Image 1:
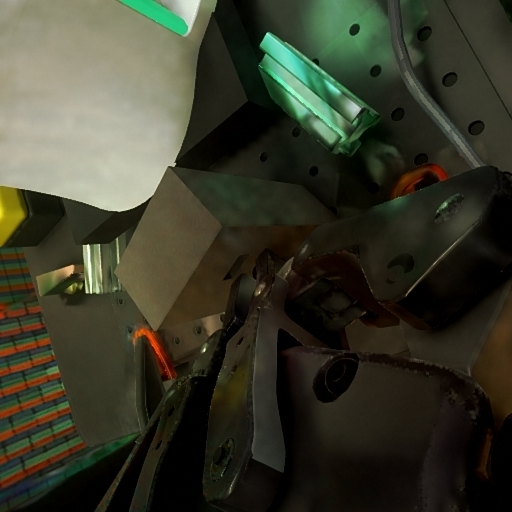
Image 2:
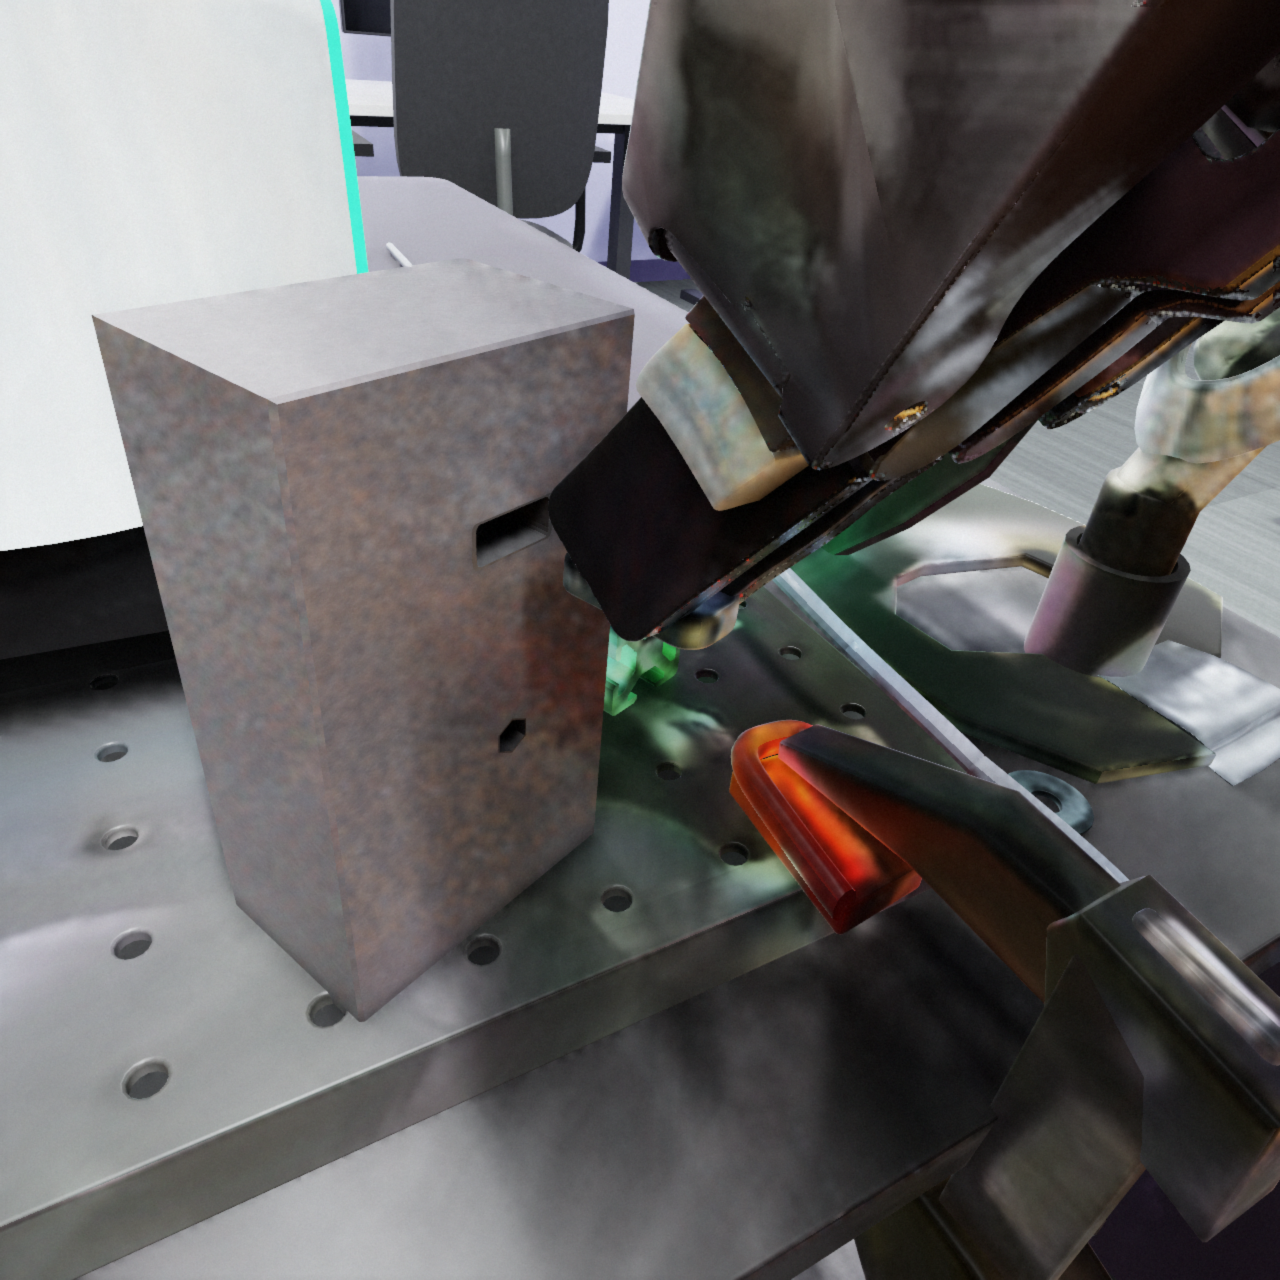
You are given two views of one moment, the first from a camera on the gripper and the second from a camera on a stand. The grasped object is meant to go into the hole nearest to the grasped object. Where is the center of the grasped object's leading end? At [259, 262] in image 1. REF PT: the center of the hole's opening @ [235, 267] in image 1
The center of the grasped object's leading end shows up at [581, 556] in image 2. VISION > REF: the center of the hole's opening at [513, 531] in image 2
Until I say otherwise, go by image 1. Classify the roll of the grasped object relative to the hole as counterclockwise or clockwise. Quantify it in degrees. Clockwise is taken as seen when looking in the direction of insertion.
2.5° clockwise
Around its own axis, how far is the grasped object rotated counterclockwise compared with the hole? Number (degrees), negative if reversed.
-2.5
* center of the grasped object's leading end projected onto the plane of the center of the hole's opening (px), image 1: [251, 253]
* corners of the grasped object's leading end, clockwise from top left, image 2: [556, 552], [607, 530], [604, 561], [554, 584]
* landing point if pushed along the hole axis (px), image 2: [552, 542]
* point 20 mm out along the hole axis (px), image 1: [265, 302]
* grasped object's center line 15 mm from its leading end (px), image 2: [666, 598]
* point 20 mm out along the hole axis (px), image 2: [629, 588]
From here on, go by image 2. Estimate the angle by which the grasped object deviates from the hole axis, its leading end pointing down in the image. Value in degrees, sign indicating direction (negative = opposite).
0.0
